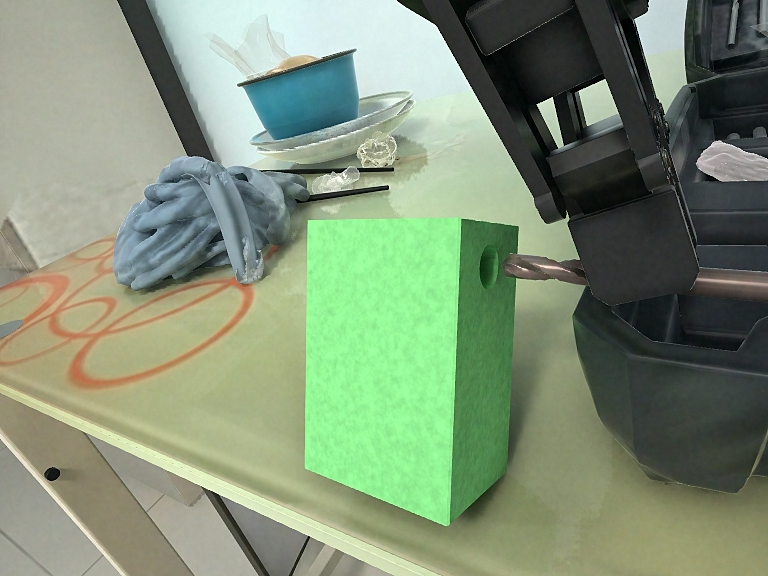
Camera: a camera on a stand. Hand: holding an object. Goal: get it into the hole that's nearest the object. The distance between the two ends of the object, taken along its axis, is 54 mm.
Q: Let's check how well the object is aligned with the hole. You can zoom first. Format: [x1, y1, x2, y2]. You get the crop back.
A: [420, 150, 580, 310]
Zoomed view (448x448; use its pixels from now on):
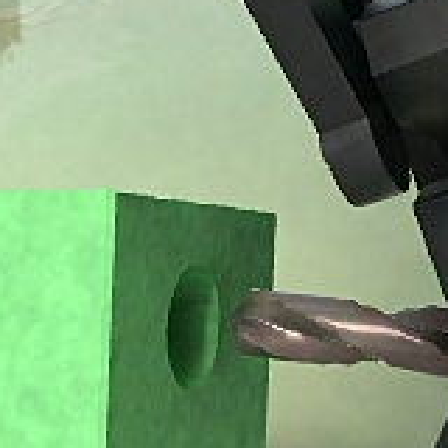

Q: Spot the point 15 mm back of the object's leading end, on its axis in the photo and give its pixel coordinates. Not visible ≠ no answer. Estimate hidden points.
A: (418,339)

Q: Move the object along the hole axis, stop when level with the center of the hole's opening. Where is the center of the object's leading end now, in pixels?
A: (197,321)

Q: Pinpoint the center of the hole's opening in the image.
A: (194,327)

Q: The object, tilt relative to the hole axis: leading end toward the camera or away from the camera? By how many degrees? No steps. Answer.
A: toward, 7°

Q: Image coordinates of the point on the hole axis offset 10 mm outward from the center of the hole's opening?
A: (312,332)

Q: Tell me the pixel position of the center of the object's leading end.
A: (226,322)

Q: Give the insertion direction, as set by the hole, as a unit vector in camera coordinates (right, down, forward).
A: [-0.81, -0.07, 0.59]

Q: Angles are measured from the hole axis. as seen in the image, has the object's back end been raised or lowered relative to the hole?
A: it's been lowered.
